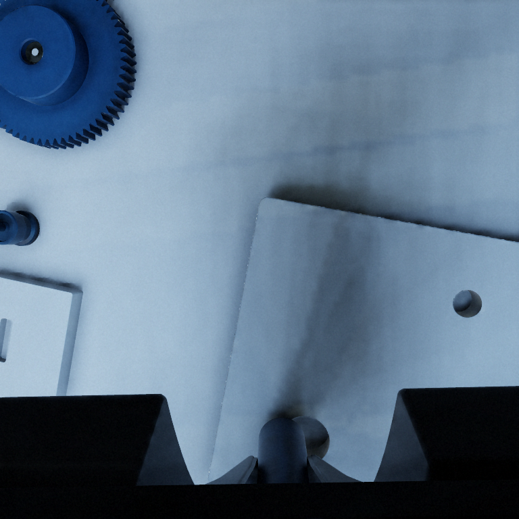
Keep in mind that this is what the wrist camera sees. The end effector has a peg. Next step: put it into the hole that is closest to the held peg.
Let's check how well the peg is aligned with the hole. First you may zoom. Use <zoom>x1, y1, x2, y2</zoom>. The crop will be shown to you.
<zoom>200, 310, 380, 490</zoom>
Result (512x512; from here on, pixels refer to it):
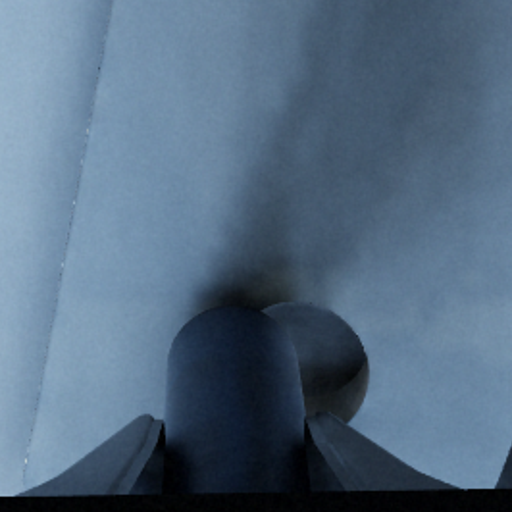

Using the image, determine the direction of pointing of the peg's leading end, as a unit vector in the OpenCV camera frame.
[0.03, -0.05, 1.00]

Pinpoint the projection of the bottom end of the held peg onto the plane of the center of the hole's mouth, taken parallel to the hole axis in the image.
[235, 357]

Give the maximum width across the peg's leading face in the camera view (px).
132 px

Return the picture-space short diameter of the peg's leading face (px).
128 px

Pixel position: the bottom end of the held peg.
[232, 368]

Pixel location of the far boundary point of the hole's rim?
[282, 437]

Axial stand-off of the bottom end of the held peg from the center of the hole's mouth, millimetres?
4 mm

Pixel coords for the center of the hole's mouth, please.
[298, 371]

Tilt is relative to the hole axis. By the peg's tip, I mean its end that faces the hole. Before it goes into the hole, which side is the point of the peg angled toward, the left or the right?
It's angled toward the left.

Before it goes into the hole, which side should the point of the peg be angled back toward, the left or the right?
It should be angled back toward the right.
